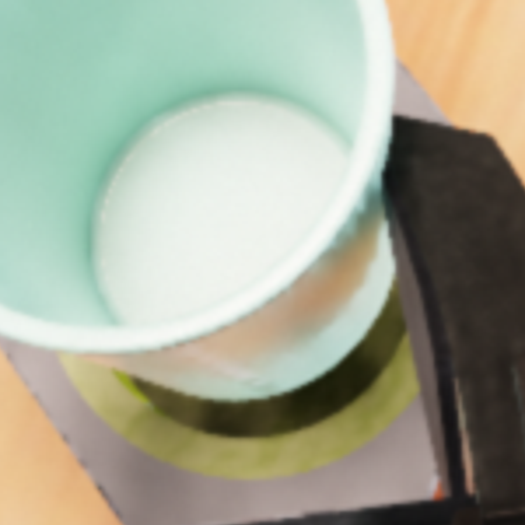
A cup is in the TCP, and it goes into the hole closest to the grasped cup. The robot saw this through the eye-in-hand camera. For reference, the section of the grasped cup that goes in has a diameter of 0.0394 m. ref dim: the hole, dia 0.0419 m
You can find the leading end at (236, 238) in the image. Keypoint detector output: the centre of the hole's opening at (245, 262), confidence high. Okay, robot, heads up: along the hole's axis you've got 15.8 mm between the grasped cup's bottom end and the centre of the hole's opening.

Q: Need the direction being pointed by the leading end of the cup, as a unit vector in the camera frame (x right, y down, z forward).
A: [0.23, 0.34, 0.91]

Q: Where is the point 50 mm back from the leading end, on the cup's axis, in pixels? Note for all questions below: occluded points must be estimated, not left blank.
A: (149, 122)

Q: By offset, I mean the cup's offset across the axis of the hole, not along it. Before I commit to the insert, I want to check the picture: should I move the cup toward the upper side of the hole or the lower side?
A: Move it toward the lower side in the picture.

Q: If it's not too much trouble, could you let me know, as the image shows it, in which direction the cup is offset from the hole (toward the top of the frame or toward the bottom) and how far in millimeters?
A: Toward the top of the frame, 1 mm

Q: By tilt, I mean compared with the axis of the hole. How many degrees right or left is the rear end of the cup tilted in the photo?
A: 4° left.

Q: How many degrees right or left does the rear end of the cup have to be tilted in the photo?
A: 4° right.

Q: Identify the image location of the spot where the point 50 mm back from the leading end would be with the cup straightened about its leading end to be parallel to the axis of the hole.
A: (187, 160)

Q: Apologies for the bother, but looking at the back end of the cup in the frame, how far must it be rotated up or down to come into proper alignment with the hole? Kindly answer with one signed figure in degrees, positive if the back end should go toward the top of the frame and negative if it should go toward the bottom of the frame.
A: -4°

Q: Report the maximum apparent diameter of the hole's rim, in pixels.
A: 343 px

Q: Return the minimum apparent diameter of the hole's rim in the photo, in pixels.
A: 340 px

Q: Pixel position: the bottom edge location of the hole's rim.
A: (249, 438)

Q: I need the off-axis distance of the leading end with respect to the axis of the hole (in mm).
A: 1 mm
